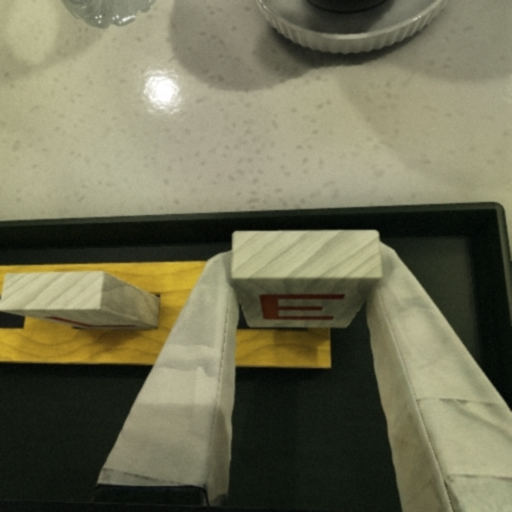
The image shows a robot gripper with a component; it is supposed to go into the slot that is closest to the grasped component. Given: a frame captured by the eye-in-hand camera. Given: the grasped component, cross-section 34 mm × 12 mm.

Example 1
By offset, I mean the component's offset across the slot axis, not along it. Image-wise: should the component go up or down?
Up
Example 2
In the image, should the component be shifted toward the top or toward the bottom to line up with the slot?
Toward the top
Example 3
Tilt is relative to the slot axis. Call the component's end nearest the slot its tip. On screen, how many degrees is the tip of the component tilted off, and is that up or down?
5°, down
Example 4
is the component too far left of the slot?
no
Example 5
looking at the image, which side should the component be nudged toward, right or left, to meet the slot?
left
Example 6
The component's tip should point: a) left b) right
b
